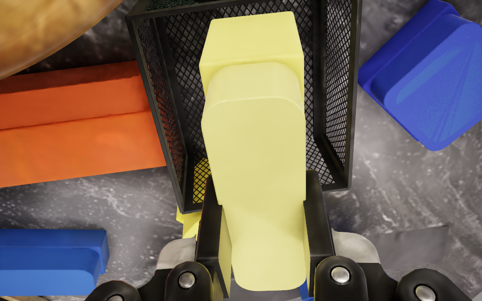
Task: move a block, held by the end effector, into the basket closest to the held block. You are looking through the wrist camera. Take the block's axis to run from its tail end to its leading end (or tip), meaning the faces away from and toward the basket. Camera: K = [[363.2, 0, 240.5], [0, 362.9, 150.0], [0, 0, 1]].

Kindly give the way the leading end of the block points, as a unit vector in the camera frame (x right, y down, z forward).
[0.03, -0.63, 0.78]

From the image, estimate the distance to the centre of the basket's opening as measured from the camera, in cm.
17.9 cm

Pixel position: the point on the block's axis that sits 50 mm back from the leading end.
(263, 199)

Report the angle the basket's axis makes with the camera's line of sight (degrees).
28°

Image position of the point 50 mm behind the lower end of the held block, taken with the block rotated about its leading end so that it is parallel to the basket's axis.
(280, 187)

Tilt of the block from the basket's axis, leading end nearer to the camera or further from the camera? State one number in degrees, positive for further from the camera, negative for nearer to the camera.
-5

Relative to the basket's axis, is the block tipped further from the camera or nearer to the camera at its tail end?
further

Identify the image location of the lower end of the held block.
(261, 119)

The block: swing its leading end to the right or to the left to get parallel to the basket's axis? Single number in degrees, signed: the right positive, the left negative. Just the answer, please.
-8

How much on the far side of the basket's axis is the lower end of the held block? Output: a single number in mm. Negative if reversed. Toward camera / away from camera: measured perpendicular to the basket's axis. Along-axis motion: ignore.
-4.7

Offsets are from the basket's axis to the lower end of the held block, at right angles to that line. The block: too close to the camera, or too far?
Too close

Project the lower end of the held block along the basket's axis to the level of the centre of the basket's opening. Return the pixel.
(258, 108)

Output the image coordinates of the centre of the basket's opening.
(256, 117)
